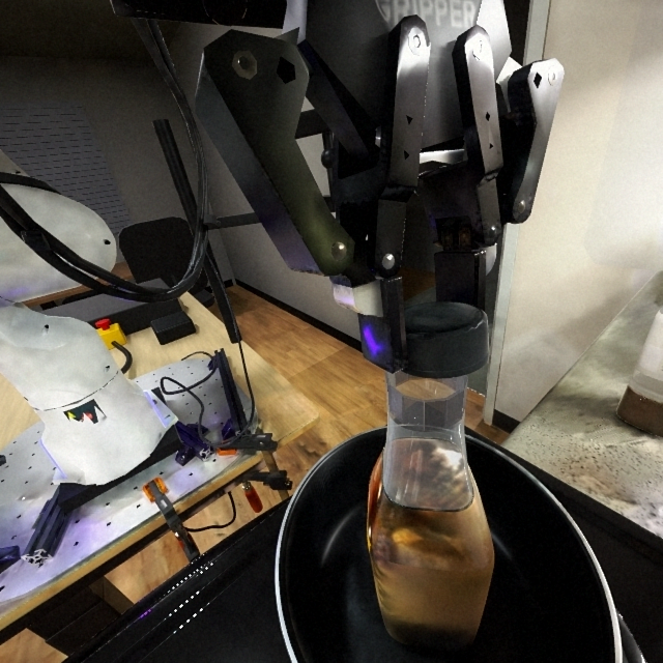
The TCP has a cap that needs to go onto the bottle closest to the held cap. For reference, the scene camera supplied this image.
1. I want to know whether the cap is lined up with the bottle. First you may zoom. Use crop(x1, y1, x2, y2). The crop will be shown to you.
crop(350, 310, 540, 500)
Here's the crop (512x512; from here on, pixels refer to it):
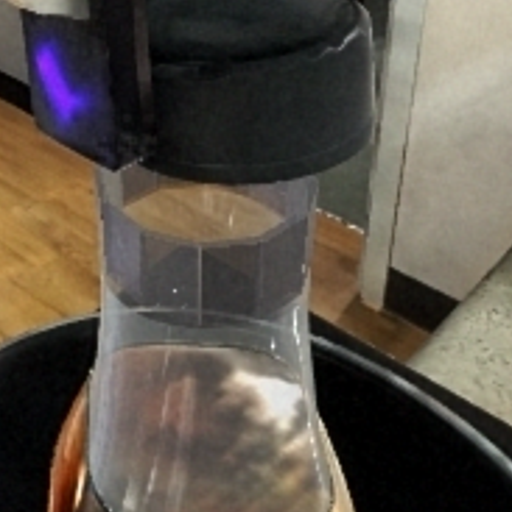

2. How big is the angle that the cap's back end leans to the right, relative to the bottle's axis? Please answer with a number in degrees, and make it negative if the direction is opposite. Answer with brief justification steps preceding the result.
Leading end at (236, 124)
10 mm back along its center line: (232, 69)
If it were straight, that would be at (238, 72)
The difference has a component of 5.9 px to the left
At about 6.73 px/mm, that's 5.9 / 6.73 = 0.9 mm
Its back end leans asin(0.9 / 10) = 5° that way, so its leading end points to the right
So: -5

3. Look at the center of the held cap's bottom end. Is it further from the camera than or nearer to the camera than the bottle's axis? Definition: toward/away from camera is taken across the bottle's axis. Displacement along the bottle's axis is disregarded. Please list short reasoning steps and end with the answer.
Leading end at (236, 124), bottle at (200, 174)
Gap along the axis ≈ 6.0 mm
Pushed straight on, it lands at (236, 154)
Its miss has a component of 22.2 px further from the camera
Scale that way ≈ 3.66 px/mm
Offset = 22.2 / 3.66 = 6.1 mm
So: Further

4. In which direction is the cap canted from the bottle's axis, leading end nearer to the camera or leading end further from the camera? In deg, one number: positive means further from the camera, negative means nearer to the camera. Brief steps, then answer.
If it were straight, the cap would be seen about 56° from end-on
It's seen about 61° from end-on
Its back end leans 61 - 56 = 5° further from the camera, so its leading end points nearer to the camera
So: -5
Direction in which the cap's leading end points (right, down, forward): [0.20, 0.91, 0.36]
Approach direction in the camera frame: [0.15, 0.87, 0.47]
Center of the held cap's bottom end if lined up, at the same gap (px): (201, 145)
